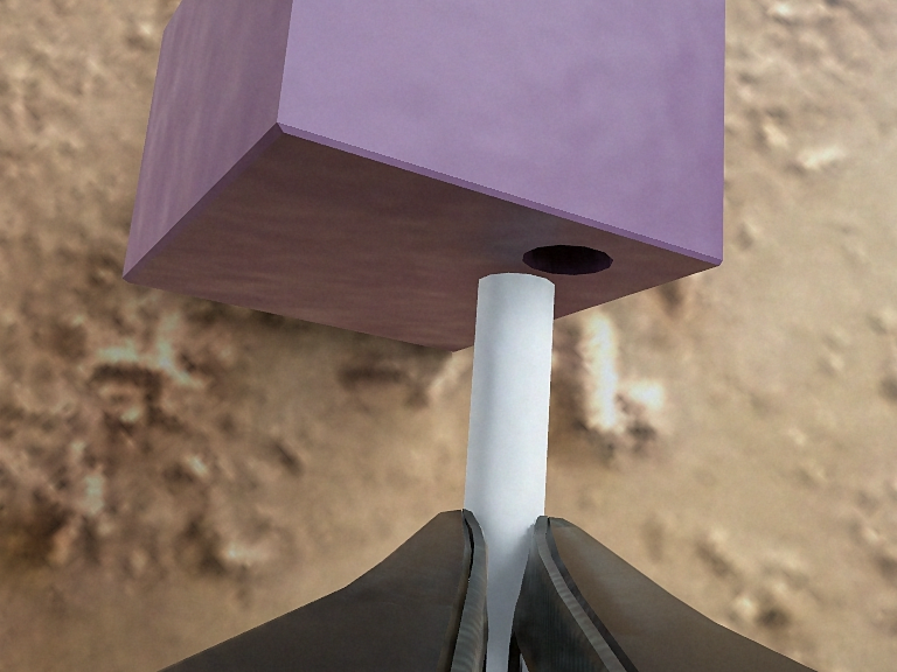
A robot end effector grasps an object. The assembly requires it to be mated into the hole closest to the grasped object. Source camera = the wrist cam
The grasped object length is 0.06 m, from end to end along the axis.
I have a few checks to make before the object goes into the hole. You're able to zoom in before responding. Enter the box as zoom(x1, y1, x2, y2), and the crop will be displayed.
zoom(310, 140, 710, 540)
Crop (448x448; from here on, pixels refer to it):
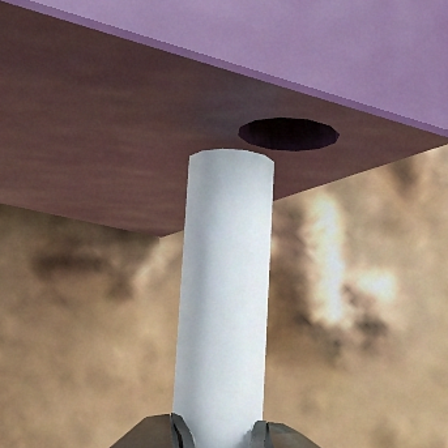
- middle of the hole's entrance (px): (288, 135)
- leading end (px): (231, 162)
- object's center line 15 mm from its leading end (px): (222, 323)
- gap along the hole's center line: 2.8 mm
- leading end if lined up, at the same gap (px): (286, 164)
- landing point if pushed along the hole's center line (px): (232, 133)
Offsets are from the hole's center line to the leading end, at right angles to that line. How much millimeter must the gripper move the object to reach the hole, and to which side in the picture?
5.1 mm to the right
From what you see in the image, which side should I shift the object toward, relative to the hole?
The right
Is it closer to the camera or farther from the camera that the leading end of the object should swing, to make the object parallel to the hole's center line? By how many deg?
0 degrees
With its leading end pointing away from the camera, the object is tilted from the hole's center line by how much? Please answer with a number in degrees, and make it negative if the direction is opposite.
0
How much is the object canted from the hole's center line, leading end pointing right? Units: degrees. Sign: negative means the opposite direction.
0
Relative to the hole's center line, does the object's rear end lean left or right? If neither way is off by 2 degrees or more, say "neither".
neither
